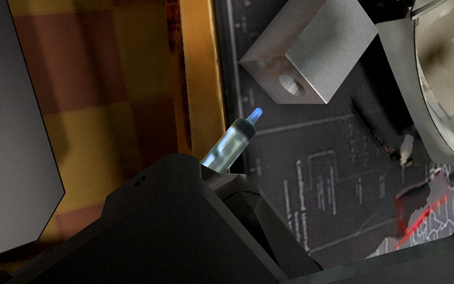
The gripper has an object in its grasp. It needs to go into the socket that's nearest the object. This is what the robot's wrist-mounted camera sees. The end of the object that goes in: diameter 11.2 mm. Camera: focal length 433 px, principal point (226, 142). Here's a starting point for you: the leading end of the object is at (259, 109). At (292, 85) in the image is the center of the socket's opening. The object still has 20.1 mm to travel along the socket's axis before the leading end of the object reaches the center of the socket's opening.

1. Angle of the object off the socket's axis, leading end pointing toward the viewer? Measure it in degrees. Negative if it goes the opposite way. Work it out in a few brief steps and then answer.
Leading end at (259, 109)
30 mm back along its center line: (223, 154)
If it were straight, that would be at (222, 159)
The difference has a component of 3.3 px toward the viewer
At about 0.48 px/mm, that's 3.3 / 0.48 = 6.9 mm
Its rear end leans asin(6.9 / 30) = 13° that way, so its leading end points away from the viewer
Final answer: -13
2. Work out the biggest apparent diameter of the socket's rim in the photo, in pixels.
32 px
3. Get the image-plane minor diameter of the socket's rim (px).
14 px
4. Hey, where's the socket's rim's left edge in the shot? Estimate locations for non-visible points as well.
(279, 76)
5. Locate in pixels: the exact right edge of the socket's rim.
(304, 95)
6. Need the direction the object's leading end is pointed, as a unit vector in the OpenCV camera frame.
[0.57, -0.69, 0.46]
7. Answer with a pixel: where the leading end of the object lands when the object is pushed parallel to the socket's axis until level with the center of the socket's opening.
(283, 78)
